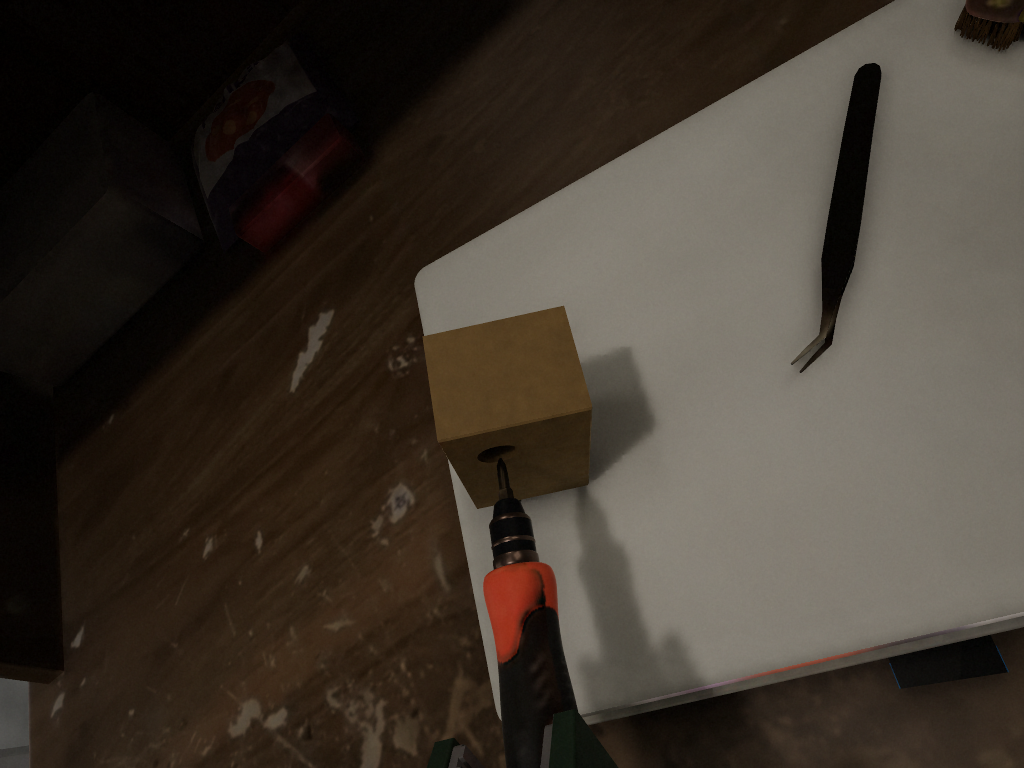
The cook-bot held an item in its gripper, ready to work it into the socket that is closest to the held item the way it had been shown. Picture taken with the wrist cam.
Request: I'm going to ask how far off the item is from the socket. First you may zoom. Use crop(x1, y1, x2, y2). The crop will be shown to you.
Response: crop(380, 400, 610, 630)
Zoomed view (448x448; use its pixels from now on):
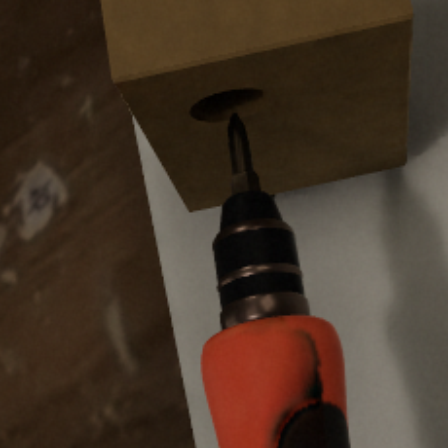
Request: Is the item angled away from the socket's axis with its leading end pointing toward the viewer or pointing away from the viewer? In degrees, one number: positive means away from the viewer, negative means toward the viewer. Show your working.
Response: If it were straight, the item would be seen about 70° from end-on
It's seen about 65° from end-on
Its back end leans 70 - 65 = 5° toward the viewer, so its leading end points away from the viewer
Final answer: 5
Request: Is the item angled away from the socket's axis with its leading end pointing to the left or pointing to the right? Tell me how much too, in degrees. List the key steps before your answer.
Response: Leading end at (234, 114)
30 mm back along its center line: (266, 326)
If it were straight, that would be at (275, 328)
The difference has a component of 8.3 px to the left
At about 7.8 px/mm, that's 8.3 / 7.8 = 1.1 mm
Its back end leans asin(1.1 / 30) = 2° that way, so its leading end points to the right
Final answer: right, 2°
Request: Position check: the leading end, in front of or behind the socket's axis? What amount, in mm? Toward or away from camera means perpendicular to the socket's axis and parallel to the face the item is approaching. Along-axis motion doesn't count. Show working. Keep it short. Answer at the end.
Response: Leading end at (234, 114), socket at (230, 105)
Gap along the axis ≈ 1.4 mm
Pushed straight in, it lands at (232, 104)
Its miss has a component of 0.6 px toward the viewer
Scale that way ≈ 2.54 px/mm
Offset = 0.6 / 2.54 = 0.2 mm
Final answer: in front, 0.2 mm
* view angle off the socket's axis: 69°
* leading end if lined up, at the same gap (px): (232, 114)
